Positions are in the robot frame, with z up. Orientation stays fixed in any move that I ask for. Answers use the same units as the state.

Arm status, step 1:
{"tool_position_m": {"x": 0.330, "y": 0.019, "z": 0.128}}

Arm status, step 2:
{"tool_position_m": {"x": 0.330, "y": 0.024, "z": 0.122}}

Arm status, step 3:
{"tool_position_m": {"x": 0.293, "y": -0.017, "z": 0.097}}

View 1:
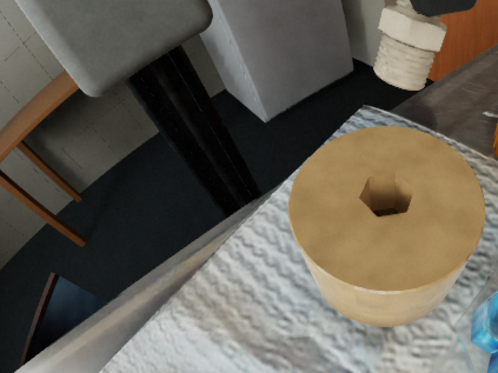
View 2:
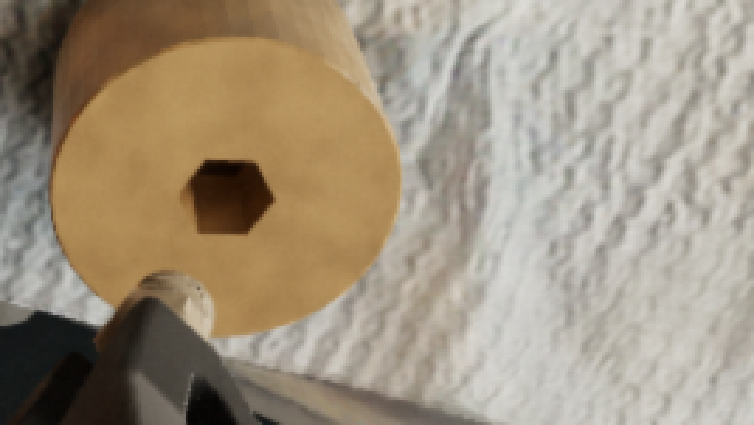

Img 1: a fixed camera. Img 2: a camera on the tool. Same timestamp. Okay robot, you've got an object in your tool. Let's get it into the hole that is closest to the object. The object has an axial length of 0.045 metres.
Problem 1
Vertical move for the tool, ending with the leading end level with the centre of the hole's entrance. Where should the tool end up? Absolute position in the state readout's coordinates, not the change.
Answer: {"x": 0.293, "y": -0.017, "z": 0.063}

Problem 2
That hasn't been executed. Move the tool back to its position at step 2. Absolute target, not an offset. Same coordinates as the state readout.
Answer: {"x": 0.330, "y": 0.024, "z": 0.122}
